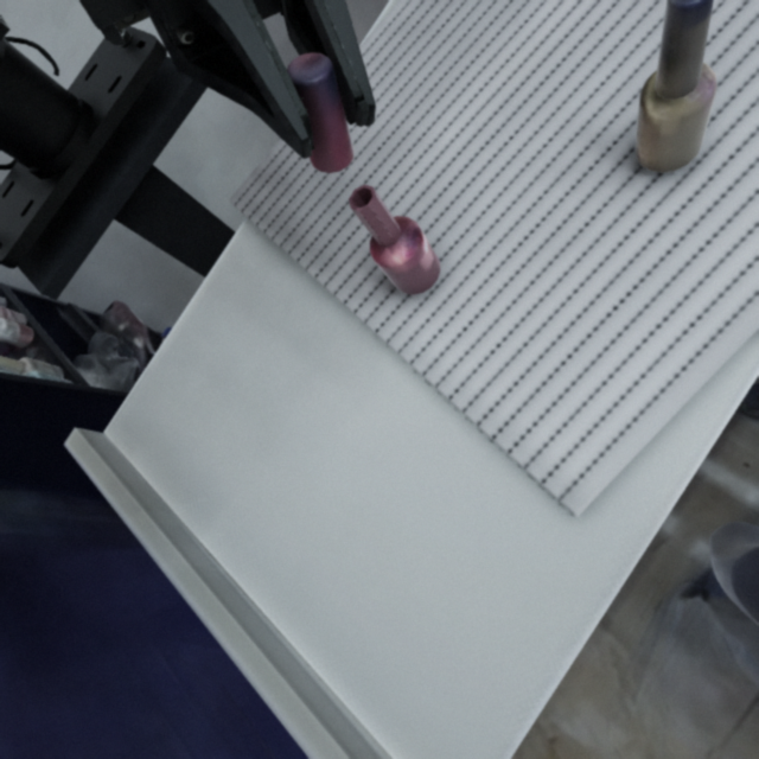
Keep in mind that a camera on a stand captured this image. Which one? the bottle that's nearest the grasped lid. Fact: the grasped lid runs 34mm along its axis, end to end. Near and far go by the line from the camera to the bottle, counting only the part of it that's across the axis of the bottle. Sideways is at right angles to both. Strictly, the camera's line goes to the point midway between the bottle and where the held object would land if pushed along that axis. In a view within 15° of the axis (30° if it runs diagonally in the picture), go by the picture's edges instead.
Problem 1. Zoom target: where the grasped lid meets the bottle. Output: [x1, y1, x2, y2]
[190, 30, 440, 280]
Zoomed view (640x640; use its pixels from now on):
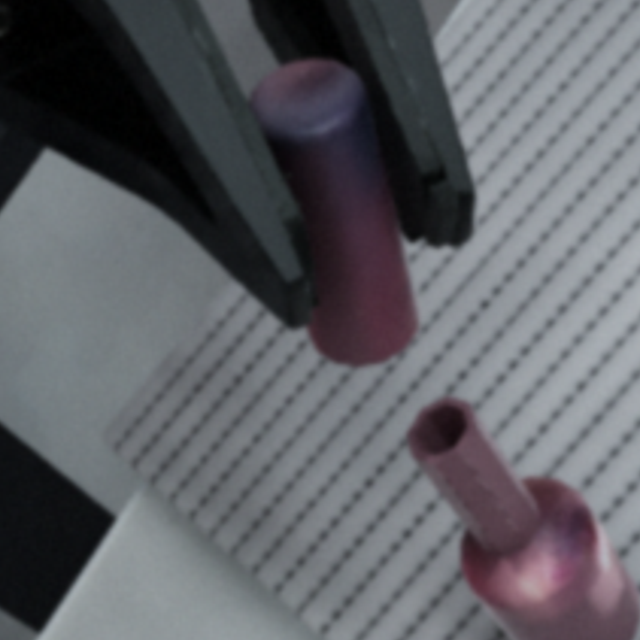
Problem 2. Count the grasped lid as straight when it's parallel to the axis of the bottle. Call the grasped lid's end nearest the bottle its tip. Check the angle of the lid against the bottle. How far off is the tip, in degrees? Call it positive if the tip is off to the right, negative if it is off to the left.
-17°
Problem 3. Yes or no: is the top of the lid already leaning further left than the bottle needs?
no
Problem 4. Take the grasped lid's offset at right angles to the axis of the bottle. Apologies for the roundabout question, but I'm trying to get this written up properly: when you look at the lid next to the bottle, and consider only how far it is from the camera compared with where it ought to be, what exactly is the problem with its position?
It's too close to the camera
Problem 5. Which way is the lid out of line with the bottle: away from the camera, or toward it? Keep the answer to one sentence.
It is out of line toward the camera.
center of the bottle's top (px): (441, 430)
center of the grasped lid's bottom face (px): (365, 327)
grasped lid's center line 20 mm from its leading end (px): (331, 199)
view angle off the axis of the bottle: 44°
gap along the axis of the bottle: 27.2 mm
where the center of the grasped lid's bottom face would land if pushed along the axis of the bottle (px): (446, 441)
